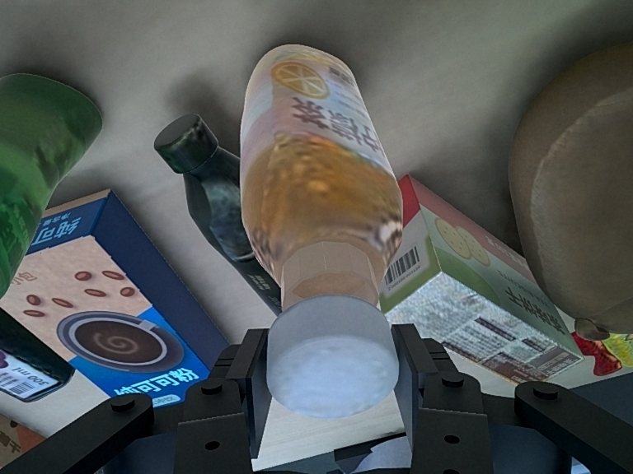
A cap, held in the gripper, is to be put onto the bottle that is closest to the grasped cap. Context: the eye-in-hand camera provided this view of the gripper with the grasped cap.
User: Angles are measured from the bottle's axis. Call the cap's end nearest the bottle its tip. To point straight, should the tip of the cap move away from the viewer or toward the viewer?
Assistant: toward
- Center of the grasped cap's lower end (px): [329, 337]
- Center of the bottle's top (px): [330, 304]
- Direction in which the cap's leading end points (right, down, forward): [-0.06, -0.59, 0.81]
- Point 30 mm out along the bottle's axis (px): [340, 382]
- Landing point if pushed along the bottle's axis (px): [325, 304]
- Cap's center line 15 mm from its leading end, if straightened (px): [333, 379]
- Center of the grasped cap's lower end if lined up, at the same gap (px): [334, 337]
